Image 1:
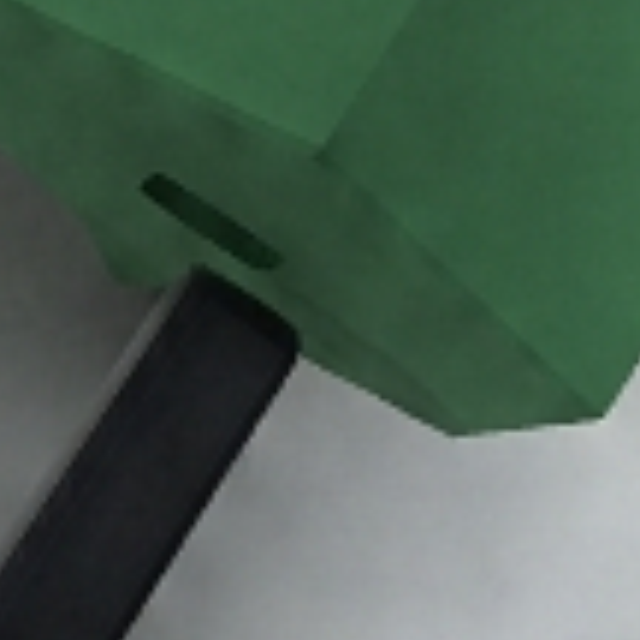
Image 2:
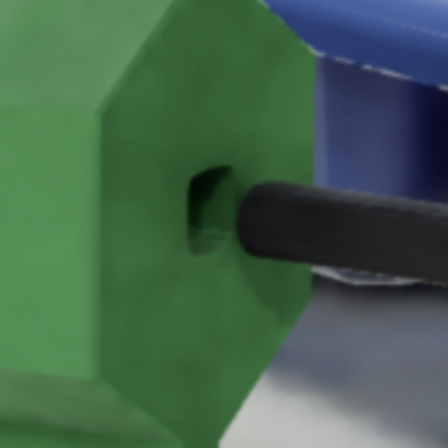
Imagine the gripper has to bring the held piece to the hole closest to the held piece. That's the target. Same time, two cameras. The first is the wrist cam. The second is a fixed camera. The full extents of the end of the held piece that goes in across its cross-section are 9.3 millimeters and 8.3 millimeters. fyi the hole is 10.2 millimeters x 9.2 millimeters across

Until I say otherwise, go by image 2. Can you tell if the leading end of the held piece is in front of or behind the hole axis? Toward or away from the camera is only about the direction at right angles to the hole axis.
Behind
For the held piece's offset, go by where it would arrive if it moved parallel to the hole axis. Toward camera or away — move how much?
5 mm toward the camera.
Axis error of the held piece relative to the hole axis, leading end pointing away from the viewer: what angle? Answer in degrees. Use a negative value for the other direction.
-1
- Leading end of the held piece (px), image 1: (250, 295)
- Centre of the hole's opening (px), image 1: (210, 224)
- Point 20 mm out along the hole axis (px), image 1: (42, 482)
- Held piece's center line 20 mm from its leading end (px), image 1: (82, 553)
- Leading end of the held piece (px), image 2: (249, 215)
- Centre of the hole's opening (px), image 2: (210, 210)
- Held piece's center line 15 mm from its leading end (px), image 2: (374, 235)
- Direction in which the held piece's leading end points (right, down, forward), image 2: [-0.87, -0.15, 0.47]
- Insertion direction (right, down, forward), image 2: [-0.87, -0.11, 0.48]
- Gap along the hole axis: 2 mm
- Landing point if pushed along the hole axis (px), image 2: (231, 213)
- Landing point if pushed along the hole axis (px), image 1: (268, 267)
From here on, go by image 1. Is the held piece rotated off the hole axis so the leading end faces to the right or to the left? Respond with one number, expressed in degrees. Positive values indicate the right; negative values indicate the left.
0
